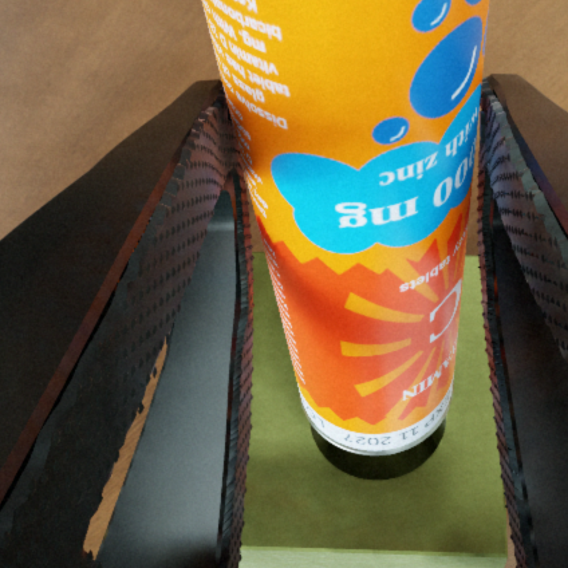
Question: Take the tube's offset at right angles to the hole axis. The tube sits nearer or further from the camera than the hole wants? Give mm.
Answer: Nearer, 6 mm.

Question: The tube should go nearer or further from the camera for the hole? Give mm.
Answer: Further, 6 mm.
